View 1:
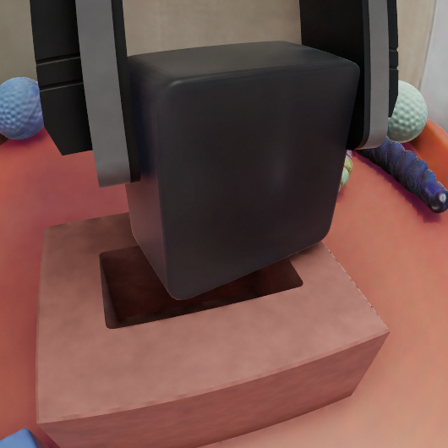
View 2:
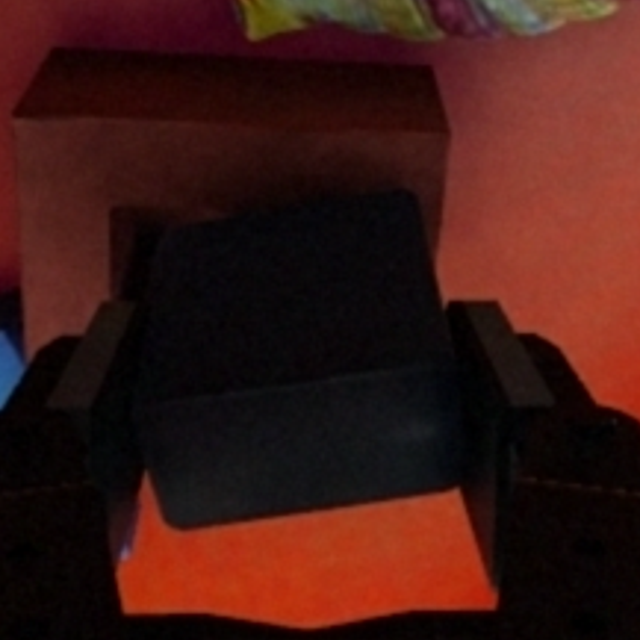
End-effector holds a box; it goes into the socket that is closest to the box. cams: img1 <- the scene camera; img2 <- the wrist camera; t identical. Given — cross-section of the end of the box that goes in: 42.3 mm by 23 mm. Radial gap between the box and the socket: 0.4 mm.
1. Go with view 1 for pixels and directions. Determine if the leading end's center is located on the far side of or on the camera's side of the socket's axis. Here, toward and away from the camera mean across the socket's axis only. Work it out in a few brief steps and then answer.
View 1: leading end at [233, 241], socket at [196, 269]
View 2: leading end at [299, 262], socket at [238, 273]
Let g be the gap along the axis, d the offset away from view 1's camera, and s the offset to the right in view 1
s ≈ 8.3 mm
In view 1 it looks 6.3 mm out along the axis: 0.71 g + 0.7 d - 0.05 s = 6.3
In view 2 it looks -2.8 mm out along the axis: 0.55 g - 0.81 d + 0.19 s = -2.8
Solving: g = 2.5 mm, d = 7.1 mm
=> far side
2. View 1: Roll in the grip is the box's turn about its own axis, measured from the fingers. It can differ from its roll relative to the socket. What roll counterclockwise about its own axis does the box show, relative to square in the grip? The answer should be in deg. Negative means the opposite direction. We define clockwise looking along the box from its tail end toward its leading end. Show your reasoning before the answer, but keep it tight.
Across its leading end, its midline runs from [153, 270] to [297, 216]
Square in the fingers, that would run from [148, 259] to [306, 225]
So it's rolled about 11° counterclockwise
=> 11
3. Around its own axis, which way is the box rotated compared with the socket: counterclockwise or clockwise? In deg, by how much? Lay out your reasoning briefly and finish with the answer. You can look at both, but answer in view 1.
Across its leading end, its midline runs from [153, 270] to [297, 216]
Matched to the socket, that would run from [147, 256] to [308, 227]
So it's rolled about 13° counterclockwise
=> 13° counterclockwise
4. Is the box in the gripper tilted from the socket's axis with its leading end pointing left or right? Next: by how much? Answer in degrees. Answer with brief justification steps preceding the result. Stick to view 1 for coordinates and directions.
Leading end at [233, 241]
30 mm back along its center line: [240, 120]
If it were straight, that would be at [237, 120]
The difference has a component of 2.9 px right
At about 5.25 px/mm, that's 2.9 / 5.25 = 0.6 mm
Its tail end leans asin(0.6 / 30) = 1° that way, so its leading end points left
=> 1° left
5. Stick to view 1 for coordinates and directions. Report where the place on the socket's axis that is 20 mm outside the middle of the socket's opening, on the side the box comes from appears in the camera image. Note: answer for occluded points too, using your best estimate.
[193, 194]
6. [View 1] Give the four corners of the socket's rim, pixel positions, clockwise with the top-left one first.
[98, 252], [264, 222], [305, 285], [106, 330]
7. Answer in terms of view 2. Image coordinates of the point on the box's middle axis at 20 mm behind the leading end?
[300, 338]
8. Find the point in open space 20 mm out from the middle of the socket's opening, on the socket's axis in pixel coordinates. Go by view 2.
[230, 348]
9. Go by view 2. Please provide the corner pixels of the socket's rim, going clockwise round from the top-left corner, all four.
[108, 205], [371, 216], [361, 337], [110, 327]
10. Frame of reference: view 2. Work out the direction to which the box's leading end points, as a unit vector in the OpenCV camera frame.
[-0.03, -0.39, 0.92]
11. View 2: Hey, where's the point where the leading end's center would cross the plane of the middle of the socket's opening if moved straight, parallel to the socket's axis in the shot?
[299, 254]
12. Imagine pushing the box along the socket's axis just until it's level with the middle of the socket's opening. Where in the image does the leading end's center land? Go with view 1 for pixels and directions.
[232, 249]
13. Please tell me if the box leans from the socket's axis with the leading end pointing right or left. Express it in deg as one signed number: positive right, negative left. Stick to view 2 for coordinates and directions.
-1
